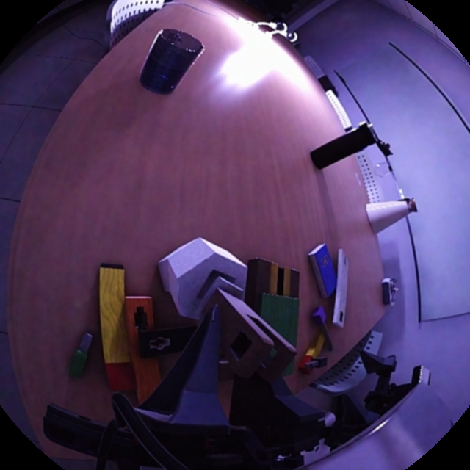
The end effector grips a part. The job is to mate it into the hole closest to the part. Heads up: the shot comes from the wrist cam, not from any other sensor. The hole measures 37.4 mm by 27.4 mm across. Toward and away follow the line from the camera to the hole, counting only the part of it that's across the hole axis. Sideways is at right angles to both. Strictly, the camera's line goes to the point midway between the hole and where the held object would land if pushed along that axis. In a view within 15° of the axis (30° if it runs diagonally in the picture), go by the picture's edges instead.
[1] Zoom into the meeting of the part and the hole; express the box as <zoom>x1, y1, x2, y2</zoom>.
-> <zoom>130, 230, 310, 410</zoom>
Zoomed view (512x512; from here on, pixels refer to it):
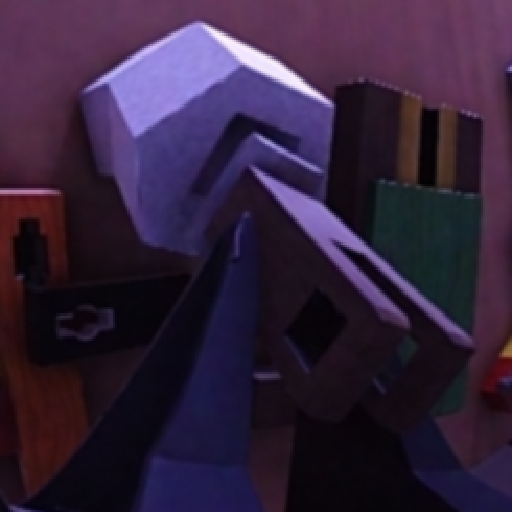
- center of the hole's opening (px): (240, 176)
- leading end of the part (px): (252, 203)
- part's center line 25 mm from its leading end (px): (283, 244)
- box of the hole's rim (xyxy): [175, 110, 303, 232]
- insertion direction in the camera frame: [-0.47, -0.28, 0.84]
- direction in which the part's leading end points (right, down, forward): [-0.37, -0.10, 0.92]
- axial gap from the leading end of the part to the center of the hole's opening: 16.5 mm
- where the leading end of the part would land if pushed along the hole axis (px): (230, 174)
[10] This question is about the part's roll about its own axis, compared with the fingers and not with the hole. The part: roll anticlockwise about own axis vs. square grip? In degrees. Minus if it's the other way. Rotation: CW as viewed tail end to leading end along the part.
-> -6
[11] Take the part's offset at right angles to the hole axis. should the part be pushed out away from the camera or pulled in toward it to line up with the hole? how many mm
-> pushed out away from the camera, 3.2 mm
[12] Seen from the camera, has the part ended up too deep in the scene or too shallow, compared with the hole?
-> Too shallow
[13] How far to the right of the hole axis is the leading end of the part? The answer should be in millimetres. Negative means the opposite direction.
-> -2.1
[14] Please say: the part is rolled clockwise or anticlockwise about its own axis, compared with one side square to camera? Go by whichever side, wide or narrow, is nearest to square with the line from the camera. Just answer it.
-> anticlockwise
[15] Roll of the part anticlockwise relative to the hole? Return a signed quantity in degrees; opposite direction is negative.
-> -6
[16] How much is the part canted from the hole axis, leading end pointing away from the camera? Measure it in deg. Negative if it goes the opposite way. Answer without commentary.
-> 13
